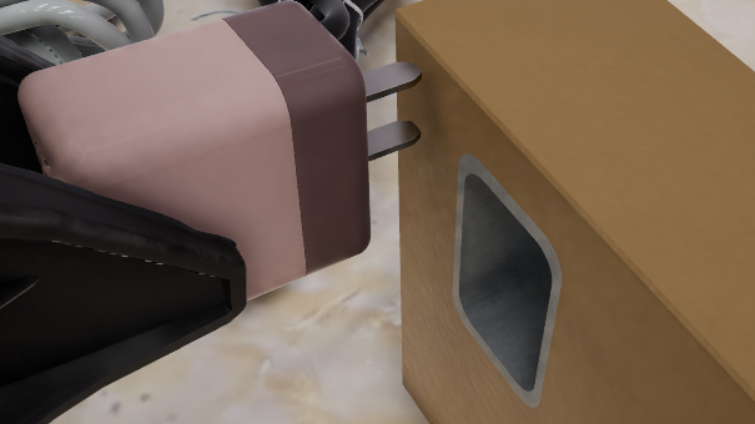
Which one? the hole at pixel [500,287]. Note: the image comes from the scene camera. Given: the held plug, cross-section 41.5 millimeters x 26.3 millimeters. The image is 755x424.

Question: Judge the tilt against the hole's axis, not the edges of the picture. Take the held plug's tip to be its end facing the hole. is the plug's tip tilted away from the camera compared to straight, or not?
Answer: yes
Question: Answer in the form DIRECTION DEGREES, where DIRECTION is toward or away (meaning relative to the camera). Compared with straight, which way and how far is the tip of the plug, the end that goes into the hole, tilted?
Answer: away 3
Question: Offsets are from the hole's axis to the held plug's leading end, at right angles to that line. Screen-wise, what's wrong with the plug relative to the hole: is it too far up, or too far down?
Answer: It's too far up on the screen.
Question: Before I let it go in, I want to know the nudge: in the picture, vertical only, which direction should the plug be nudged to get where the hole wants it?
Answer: Down
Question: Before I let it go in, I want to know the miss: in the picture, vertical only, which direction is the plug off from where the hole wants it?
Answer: Up
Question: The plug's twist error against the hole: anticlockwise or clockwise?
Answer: The twist error is anticlockwise.
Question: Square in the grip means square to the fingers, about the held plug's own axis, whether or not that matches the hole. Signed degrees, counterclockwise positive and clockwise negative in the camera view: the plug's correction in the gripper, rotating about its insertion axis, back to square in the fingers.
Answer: -5°
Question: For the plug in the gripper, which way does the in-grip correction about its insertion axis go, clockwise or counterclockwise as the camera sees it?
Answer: clockwise
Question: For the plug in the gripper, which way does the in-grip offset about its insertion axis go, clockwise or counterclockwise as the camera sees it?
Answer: counterclockwise
